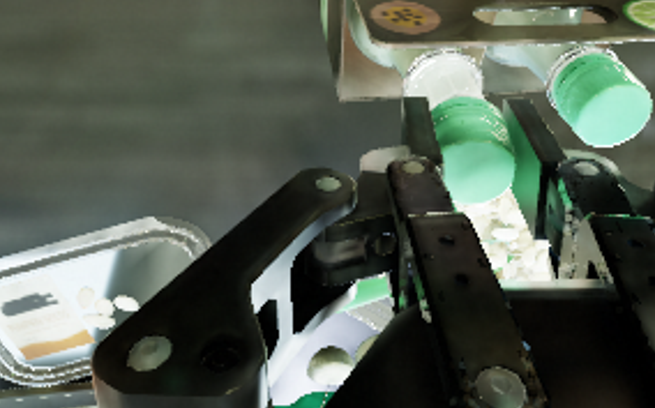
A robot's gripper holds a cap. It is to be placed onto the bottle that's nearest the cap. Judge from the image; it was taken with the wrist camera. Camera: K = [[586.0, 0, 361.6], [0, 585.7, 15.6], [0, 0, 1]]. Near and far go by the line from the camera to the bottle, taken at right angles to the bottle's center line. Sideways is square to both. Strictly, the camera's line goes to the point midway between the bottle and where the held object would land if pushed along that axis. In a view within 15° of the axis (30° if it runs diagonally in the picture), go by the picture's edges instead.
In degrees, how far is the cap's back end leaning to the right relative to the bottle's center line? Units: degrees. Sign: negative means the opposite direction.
-9
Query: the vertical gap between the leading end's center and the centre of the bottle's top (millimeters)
3.5
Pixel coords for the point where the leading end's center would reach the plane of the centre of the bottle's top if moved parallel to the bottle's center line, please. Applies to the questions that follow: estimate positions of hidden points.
(459, 122)
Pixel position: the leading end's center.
(462, 130)
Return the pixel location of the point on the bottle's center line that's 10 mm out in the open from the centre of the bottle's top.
(468, 139)
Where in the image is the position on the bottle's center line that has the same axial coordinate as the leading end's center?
(461, 125)
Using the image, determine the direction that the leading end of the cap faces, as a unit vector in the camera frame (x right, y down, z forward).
[0.01, -0.49, 0.87]
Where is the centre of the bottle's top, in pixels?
(458, 118)
